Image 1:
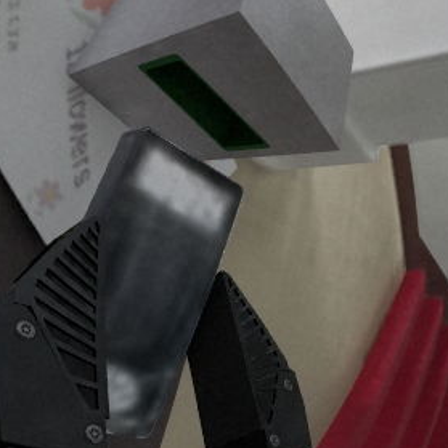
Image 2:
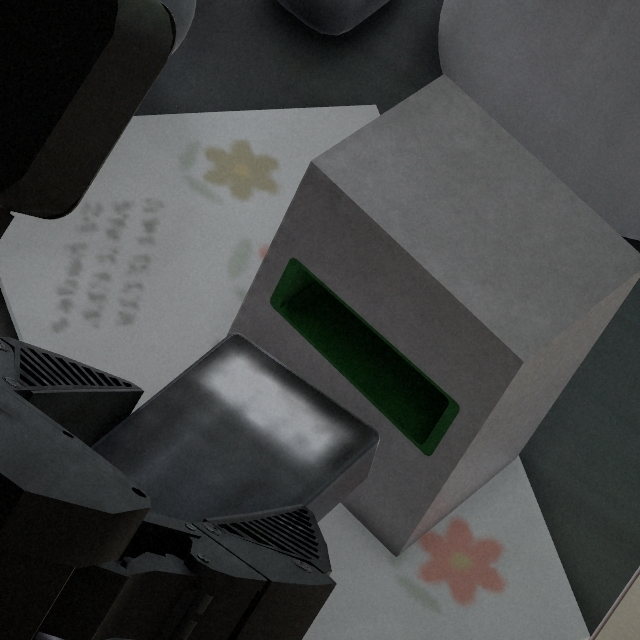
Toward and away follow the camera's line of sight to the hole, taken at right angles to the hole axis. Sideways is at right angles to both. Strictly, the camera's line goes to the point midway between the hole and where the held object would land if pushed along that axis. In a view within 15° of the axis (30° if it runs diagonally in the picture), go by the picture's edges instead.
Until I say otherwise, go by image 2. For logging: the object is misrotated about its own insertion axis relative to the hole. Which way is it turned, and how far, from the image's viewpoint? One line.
counterclockwise 8 degrees

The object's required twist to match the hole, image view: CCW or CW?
CW

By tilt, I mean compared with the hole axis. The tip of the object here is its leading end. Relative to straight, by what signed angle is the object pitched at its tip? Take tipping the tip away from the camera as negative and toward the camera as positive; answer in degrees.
+2°

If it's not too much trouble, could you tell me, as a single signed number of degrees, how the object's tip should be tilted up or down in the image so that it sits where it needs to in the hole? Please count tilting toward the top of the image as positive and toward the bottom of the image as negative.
-3°

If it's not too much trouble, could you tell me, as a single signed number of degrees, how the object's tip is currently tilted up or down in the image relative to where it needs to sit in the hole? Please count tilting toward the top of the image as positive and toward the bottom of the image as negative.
+3°
